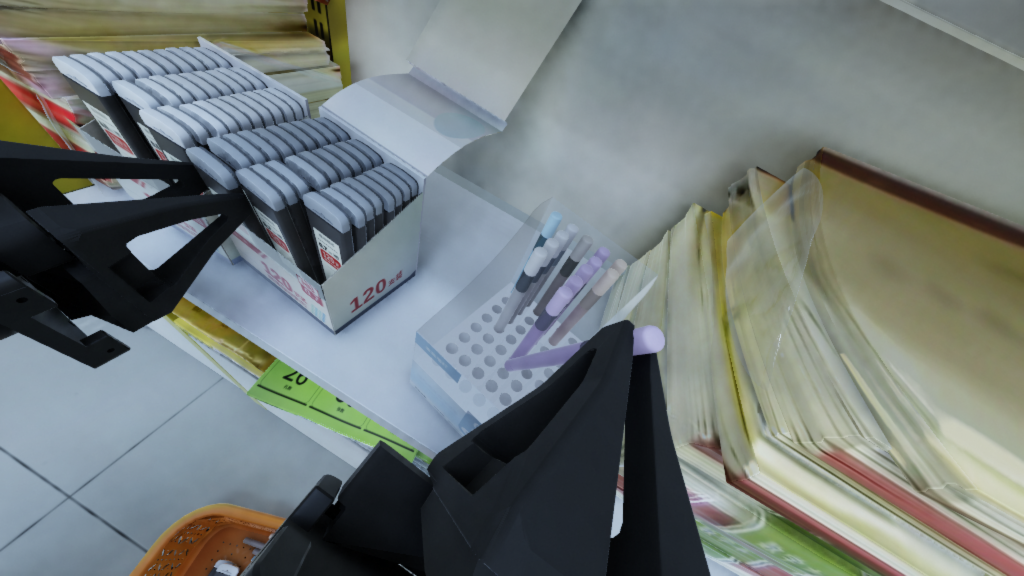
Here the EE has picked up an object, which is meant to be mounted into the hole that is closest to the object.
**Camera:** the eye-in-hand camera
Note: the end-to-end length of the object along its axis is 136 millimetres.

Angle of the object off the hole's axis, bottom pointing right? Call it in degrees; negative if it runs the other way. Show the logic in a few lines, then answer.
Bottom at [509, 365]
50 mm back along its center line: [539, 360]
If it were straight, that would be at [534, 332]
The difference has a component of 5.5 px right
At about 1.61 px/mm, that's 5.5 / 1.61 = 3.4 mm
Its top leans asin(3.4 / 50) = 4° that way, so its bottom points left
Answer: -4
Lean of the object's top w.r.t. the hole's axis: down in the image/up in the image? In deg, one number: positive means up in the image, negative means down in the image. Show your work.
Bottom at [509, 365]
50 mm back along its center line: [539, 360]
If it were straight, that would be at [534, 332]
The difference has a component of 25.0 px down in the image
At about 1.54 px/mm, that's 25.0 / 1.54 = 16.2 mm
Its top leans asin(16.2 / 50) = 19° that way, so its bottom points up in the image
Answer: -19
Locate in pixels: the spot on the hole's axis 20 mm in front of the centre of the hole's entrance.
[511, 362]
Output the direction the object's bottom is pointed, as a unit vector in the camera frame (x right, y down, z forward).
[-0.35, 0.30, 0.89]
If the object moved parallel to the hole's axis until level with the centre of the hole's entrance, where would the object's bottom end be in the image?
[503, 373]
